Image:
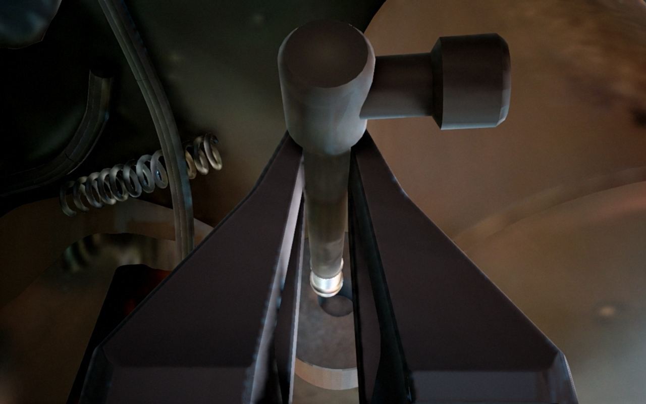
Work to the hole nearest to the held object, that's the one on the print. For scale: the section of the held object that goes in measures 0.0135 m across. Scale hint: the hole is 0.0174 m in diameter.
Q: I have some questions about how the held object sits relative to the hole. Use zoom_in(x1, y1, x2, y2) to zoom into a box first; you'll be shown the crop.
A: zoom_in(240, 210, 380, 350)
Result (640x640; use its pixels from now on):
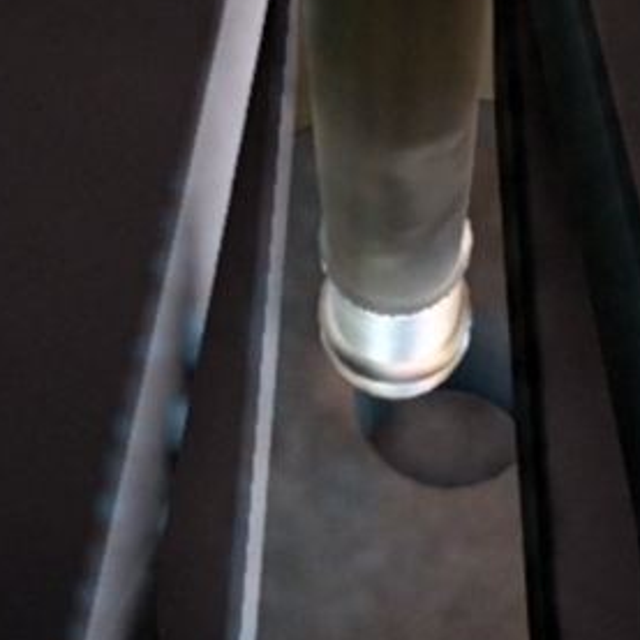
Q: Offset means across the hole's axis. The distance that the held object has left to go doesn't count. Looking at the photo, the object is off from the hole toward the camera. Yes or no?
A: No
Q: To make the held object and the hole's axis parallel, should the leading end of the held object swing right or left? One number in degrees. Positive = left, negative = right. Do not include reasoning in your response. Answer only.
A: -1
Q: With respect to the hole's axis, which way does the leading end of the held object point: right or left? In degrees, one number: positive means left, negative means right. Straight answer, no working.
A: 1
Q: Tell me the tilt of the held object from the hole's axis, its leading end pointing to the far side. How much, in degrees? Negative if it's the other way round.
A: 6
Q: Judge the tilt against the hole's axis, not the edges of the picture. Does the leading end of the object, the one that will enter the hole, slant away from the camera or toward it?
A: away
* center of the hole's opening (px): (448, 395)
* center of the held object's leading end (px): (394, 330)
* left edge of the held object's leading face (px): (324, 330)
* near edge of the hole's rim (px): (448, 489)
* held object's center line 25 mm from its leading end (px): (394, 259)
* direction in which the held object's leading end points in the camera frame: [0.01, 0.37, 0.93]
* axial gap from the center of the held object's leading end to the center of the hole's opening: 1.2 mm
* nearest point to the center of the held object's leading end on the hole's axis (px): (448, 391)
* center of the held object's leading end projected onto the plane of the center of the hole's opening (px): (394, 335)
